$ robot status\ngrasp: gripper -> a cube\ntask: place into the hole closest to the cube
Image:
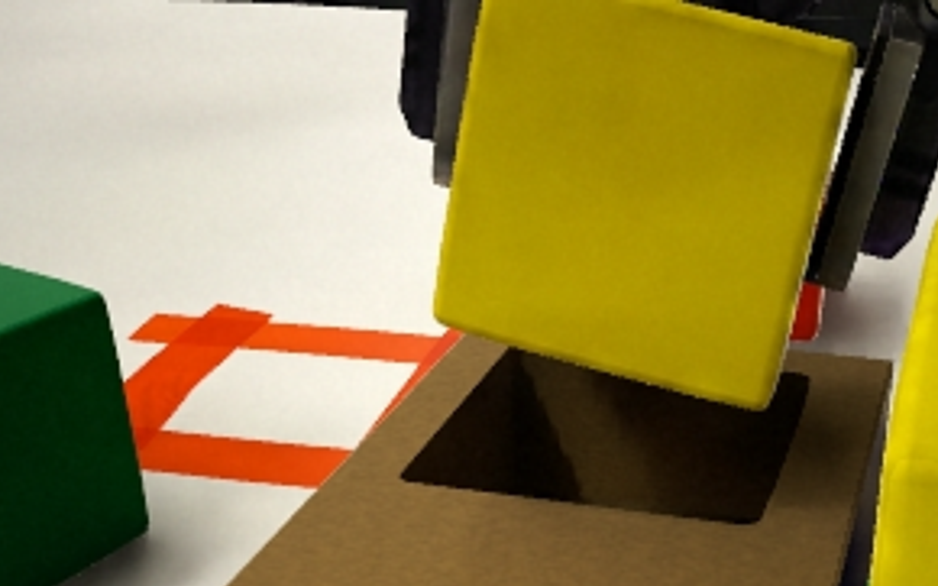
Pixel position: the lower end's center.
(623, 338)
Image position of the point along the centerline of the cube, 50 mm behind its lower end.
(702, 6)
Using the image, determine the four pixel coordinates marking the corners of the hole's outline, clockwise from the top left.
(513, 342), (815, 374), (760, 528), (395, 480)
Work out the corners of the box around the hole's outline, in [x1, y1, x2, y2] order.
[395, 342, 815, 528]
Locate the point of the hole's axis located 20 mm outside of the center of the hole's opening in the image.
(620, 306)
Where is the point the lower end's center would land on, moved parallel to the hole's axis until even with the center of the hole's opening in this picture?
(623, 421)
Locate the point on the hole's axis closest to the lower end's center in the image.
(620, 340)
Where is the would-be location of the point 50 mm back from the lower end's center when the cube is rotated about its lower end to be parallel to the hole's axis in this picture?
(624, 2)
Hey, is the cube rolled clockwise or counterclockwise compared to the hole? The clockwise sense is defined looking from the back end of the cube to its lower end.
counterclockwise
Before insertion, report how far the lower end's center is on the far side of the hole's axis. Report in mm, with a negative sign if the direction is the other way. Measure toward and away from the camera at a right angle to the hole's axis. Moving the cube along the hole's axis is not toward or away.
0.7
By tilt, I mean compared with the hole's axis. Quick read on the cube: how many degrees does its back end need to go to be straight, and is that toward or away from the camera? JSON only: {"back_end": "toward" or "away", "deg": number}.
{"back_end": "toward", "deg": 9.4}
